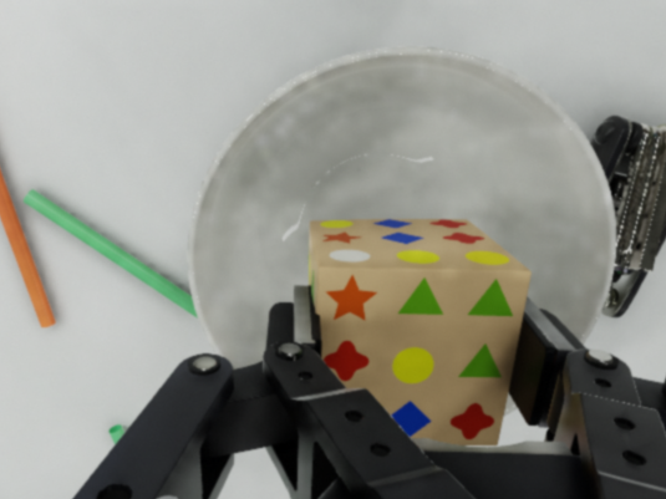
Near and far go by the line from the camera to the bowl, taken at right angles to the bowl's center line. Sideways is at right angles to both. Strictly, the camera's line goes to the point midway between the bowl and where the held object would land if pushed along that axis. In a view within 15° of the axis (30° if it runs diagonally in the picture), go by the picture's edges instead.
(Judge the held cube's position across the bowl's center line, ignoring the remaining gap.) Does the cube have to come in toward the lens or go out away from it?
in

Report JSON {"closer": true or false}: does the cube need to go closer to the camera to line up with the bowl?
{"closer": true}

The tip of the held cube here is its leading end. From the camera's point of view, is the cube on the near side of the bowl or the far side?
The far side.

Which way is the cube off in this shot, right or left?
It's off to the left.

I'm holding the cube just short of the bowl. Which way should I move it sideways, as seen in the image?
Right.
